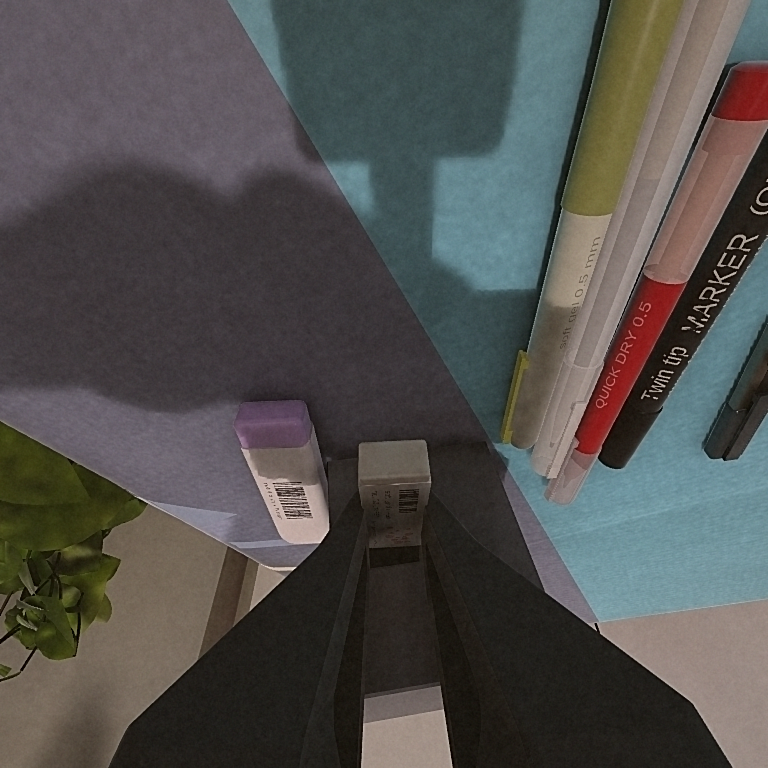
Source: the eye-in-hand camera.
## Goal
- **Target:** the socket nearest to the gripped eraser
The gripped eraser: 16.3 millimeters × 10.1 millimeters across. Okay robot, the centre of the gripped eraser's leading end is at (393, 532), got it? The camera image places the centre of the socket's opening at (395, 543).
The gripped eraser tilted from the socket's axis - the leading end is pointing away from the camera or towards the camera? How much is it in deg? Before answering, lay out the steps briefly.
Leading end at (393, 532)
50 mm back along its center line: (393, 460)
If it were straight, that would be at (390, 435)
The difference has a component of 23.2 px towards the camera
At about 3.54 px/mm, that's 23.2 / 3.54 = 6.6 mm
Its tail end leans asin(6.6 / 50) = 8° that way, so its leading end points away from the camera
Answer: away, 8°

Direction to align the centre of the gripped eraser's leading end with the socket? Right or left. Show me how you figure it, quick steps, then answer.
Leading end at (393, 532), socket at (395, 543)
Gap along the axis ≈ 3.5 mm
Pushed straight in, it lands at (393, 537)
Its miss has a component of 1.9 px left
Scale that way ≈ 3.06 px/mm
Offset = 1.9 / 3.06 = 0.6 mm
Answer: right

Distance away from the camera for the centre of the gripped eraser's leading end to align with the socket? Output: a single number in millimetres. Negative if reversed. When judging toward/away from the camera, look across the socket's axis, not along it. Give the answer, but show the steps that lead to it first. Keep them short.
Leading end at (393, 532), socket at (395, 543)
Gap along the axis ≈ 3.5 mm
Pushed straight in, it lands at (393, 537)
Its miss has a component of 6.3 px away from the camera
Scale that way ≈ 3.0 px/mm
Offset = 6.3 / 3.0 = 2.1 mm
Answer: -2.1

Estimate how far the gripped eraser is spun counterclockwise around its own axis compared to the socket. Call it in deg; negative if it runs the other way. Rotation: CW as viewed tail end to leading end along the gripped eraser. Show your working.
Across its leading end, its midline runs from (369, 533) to (417, 531)
Matched to the socket, that would run from (369, 536) to (417, 529)
So it's rolled about 5° clockwise
Answer: -5
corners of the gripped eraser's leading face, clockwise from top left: (369, 519), (416, 516), (419, 546), (369, 549)
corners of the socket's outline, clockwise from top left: (364, 528), (421, 520), (429, 559), (368, 569)
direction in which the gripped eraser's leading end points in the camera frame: [0.02, 0.62, 0.79]
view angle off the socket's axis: 24°
